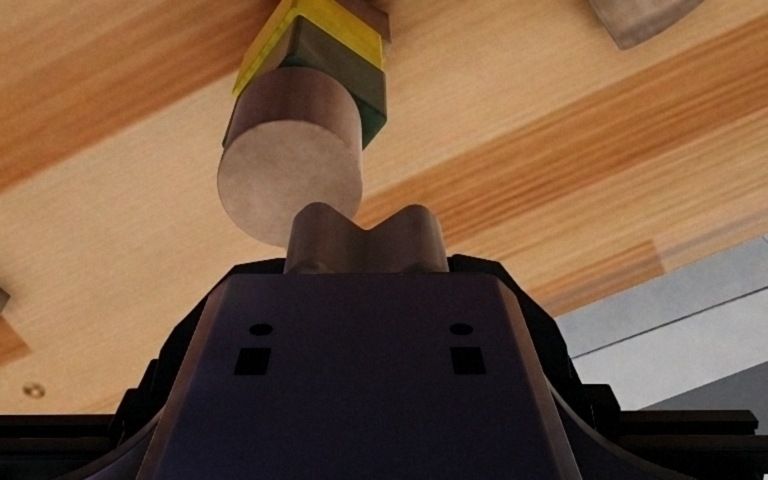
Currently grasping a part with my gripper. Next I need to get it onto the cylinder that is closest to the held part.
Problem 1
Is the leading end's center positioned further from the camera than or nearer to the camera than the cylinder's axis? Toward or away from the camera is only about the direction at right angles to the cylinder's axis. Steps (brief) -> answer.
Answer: Leading end at [365, 270], cylinder at [289, 187]
Gap along the axis ≈ 21.8 mm
Pushed straight on, it lands at [365, 210]
Its miss has a component of 16.9 px further from the camera
Scale that way ≈ 4.49 px/mm
Offset = 16.9 / 4.49 = 3.8 mm
Answer: further
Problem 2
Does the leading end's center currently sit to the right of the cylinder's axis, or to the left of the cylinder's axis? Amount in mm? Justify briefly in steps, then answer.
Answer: Leading end at [365, 270], cylinder at [289, 187]
Gap along the axis ≈ 21.8 mm
Pushed straight on, it lands at [365, 210]
Its miss has a component of 77.4 px to the right
Scale that way ≈ 5.11 px/mm
Offset = 77.4 / 5.11 = 15.1 mm
Answer: 15.1 mm right
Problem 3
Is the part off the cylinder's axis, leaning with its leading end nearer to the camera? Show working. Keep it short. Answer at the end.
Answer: If it were straight, the part would be seen about 33° from end-on
It's seen about 26° from end-on
Its back end leans 33 - 26 = 7° nearer to the camera, so its leading end points further from the camera
Answer: no
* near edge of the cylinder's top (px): [293, 119]
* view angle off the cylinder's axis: 28°
